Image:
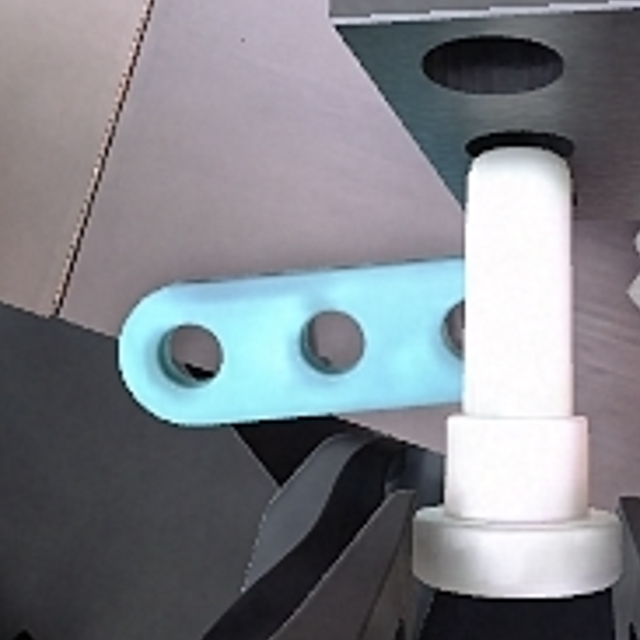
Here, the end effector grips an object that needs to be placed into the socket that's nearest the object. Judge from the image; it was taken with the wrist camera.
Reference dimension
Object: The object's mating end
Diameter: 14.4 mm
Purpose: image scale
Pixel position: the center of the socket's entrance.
(520, 149)

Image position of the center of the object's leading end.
(519, 158)

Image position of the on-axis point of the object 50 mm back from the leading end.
(516, 529)

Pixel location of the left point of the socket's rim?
(464, 149)

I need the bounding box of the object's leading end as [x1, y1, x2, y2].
[471, 143, 567, 171]

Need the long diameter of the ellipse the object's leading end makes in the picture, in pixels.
96 px

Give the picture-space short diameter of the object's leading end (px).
29 px

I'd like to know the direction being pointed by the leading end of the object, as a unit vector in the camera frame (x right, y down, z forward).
[0.01, -0.98, 0.19]

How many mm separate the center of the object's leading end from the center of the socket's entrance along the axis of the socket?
1.4 mm

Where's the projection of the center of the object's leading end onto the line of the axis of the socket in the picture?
(520, 159)

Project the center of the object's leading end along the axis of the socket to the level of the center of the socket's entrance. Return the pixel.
(519, 148)

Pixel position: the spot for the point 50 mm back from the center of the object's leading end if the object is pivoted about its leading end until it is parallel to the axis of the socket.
(518, 530)
